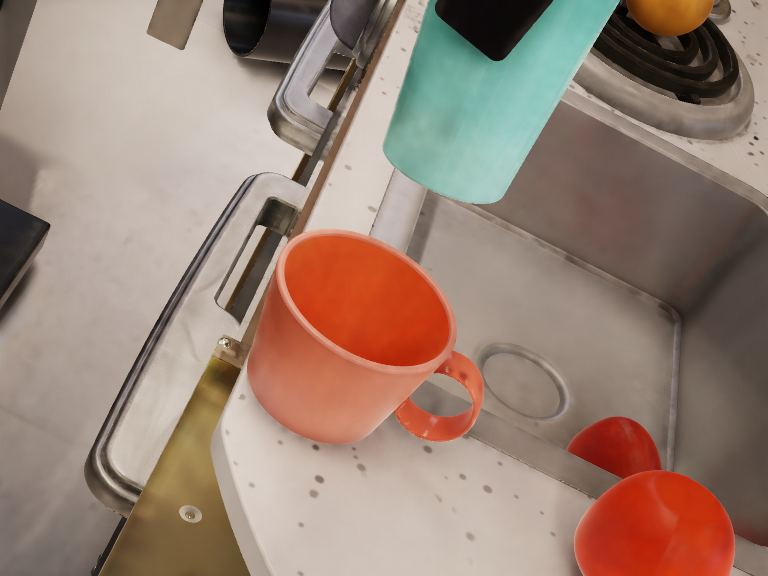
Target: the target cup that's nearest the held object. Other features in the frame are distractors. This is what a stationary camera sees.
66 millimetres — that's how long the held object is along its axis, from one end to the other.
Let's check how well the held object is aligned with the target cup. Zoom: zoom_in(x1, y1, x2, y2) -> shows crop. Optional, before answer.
zoom_in(210, 20, 660, 470)
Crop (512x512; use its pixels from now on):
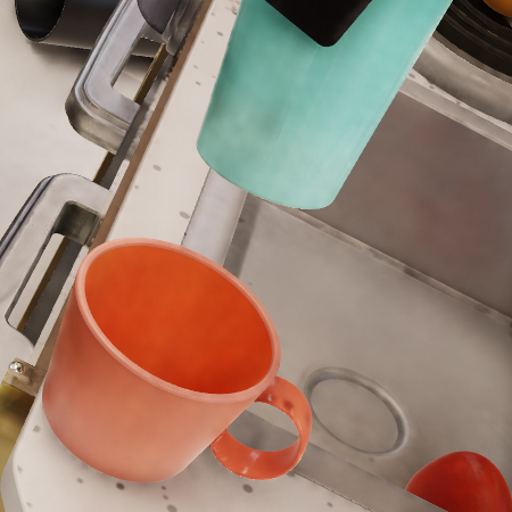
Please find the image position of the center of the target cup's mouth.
(181, 314)
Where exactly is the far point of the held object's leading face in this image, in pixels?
(278, 151)
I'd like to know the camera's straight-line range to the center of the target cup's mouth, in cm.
43.8 cm
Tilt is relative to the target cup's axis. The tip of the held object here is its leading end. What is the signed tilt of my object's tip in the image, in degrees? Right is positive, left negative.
7°
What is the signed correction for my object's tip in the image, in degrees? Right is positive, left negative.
-7°
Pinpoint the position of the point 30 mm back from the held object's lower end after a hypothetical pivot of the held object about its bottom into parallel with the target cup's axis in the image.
(320, 78)
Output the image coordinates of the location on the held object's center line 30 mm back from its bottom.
(312, 63)
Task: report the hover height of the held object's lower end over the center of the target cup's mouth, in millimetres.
46.4 mm
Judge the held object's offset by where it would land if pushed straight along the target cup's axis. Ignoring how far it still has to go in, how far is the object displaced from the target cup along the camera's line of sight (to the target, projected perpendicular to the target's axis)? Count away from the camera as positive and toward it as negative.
+5.7 mm
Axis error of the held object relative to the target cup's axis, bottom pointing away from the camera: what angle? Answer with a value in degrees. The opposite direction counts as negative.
-11
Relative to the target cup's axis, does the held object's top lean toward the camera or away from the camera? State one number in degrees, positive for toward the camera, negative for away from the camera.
-11
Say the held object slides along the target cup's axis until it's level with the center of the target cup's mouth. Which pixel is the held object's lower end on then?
(185, 302)
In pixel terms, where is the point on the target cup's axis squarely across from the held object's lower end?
(260, 184)
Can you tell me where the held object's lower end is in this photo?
(264, 172)
